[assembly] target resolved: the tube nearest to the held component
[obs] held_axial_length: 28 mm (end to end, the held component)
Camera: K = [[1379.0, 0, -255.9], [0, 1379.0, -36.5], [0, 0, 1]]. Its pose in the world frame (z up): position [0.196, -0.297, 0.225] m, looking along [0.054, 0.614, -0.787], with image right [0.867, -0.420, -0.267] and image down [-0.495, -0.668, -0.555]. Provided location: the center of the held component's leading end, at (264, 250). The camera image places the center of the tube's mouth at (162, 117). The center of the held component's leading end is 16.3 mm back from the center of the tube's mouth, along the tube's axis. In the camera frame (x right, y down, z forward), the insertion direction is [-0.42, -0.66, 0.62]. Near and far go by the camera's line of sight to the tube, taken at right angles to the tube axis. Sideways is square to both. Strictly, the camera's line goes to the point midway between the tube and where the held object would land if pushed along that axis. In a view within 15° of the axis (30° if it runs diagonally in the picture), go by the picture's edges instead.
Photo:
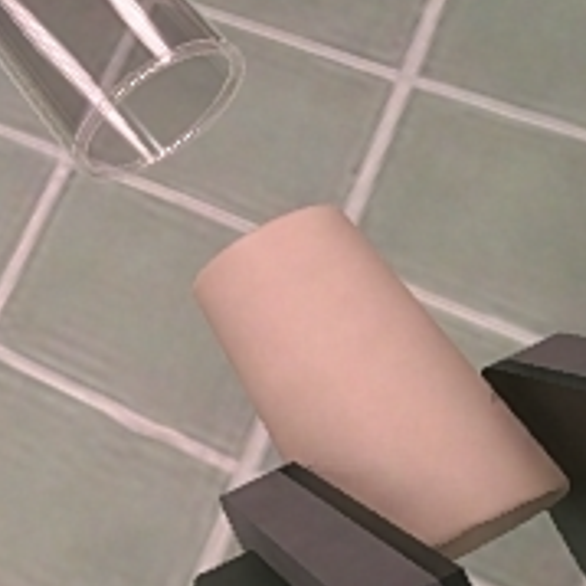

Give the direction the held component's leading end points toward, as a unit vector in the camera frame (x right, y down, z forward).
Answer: [-0.36, -0.73, 0.58]
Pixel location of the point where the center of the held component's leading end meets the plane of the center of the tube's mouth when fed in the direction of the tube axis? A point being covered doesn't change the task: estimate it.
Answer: (157, 120)
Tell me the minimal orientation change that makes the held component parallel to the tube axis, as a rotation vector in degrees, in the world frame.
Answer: [-3, 0, 5]
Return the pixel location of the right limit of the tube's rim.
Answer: (234, 63)
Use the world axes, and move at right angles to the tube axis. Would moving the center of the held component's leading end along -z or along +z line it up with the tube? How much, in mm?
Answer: 0.0 mm
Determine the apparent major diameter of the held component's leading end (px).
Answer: 173 px
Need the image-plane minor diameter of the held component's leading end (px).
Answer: 50 px
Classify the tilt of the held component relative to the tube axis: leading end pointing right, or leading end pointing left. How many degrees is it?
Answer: Right, 5 degrees
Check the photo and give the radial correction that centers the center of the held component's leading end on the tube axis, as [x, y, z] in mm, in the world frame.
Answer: [0.6, 0.0, 0.0]
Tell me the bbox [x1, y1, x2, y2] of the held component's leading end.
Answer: [188, 200, 340, 296]
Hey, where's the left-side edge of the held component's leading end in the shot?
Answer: (191, 293)
